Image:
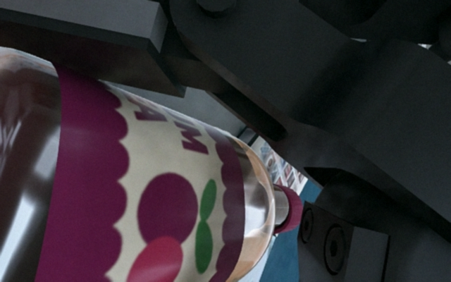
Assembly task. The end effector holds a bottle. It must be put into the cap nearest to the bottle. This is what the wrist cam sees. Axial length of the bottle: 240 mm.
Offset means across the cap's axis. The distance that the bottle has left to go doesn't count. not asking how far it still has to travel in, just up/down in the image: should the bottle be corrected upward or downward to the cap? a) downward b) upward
a
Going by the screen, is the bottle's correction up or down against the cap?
The correction is down on the screen.
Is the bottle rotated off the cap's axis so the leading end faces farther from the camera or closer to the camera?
Farther
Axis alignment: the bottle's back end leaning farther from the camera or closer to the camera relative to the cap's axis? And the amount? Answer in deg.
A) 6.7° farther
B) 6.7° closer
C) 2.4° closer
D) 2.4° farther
C
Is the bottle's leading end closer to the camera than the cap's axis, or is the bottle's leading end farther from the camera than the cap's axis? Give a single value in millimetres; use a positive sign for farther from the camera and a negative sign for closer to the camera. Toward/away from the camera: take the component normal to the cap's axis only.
-2.3
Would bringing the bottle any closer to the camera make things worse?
Yes
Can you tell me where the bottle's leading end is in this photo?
(269, 204)
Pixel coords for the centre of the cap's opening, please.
(269, 207)
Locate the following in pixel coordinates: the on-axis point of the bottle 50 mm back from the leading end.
(219, 205)
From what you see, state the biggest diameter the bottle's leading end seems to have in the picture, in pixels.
43 px
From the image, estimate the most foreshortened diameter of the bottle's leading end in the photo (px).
37 px
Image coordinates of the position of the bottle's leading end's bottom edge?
(270, 227)
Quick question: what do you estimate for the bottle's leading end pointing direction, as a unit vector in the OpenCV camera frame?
[0.59, 0.21, 0.78]
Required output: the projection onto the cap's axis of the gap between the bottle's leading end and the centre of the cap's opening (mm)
4.1 mm
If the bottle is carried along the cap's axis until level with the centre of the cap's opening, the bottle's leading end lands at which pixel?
(272, 204)
